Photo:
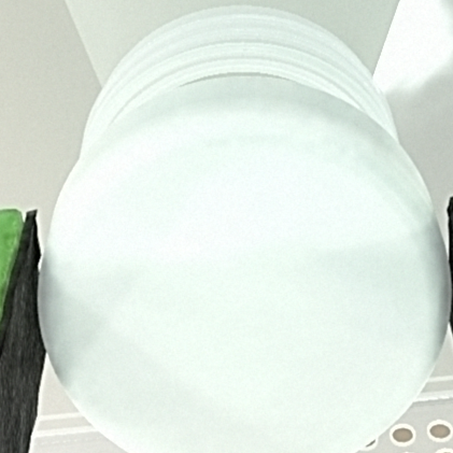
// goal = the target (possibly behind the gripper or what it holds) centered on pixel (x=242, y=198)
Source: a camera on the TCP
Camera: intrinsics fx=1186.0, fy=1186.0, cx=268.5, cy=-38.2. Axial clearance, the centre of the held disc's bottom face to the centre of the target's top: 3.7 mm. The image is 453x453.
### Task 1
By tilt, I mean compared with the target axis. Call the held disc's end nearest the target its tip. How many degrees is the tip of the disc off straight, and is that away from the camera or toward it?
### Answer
4°, away from the camera

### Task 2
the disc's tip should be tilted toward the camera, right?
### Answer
yes

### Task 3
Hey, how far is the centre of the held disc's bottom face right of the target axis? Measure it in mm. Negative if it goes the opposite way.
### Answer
0.1

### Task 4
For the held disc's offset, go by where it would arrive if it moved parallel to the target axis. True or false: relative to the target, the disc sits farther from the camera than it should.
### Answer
True

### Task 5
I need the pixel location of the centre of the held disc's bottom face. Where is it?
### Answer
(244, 255)

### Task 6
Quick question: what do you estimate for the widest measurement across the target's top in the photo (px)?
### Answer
332 px

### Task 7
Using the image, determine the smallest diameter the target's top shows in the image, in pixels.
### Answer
291 px

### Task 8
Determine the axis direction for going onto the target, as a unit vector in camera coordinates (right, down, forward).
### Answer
[-0.04, -0.33, 0.94]

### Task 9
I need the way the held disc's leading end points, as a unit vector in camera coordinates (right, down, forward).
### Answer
[-0.04, -0.26, 0.96]

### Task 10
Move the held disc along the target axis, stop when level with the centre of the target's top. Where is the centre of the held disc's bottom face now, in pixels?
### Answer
(244, 241)

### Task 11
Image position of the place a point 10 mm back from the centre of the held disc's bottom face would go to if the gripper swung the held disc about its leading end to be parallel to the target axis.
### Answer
(245, 299)

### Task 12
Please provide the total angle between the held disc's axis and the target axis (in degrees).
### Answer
4 deg
